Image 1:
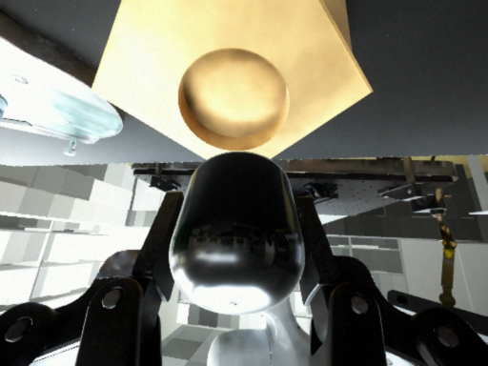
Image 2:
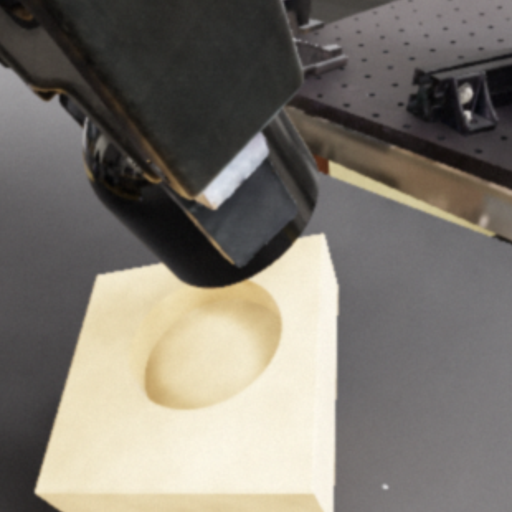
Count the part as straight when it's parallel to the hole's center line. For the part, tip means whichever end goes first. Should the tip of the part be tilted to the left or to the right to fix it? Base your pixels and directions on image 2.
The tip should be tilted to the left.
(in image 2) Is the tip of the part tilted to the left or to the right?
The tip is tilted to the right.
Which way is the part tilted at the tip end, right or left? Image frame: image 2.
Right
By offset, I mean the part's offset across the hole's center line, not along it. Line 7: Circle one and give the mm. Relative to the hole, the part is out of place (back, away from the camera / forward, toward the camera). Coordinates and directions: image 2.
Back, away from the camera, 12.4 mm
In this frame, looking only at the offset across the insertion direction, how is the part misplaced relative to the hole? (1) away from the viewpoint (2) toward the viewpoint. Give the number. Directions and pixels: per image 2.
1
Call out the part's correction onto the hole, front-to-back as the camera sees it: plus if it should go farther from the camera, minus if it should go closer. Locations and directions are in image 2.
-12.4 mm
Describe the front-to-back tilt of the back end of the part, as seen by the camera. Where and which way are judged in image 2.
Leaning toward the camera
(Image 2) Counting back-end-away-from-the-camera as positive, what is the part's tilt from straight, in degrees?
-4 degrees
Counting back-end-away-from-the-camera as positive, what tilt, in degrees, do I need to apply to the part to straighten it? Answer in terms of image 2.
4 degrees
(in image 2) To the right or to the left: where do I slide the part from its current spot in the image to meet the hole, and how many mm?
To the left, 27.5 mm
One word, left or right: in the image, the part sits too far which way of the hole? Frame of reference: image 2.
right
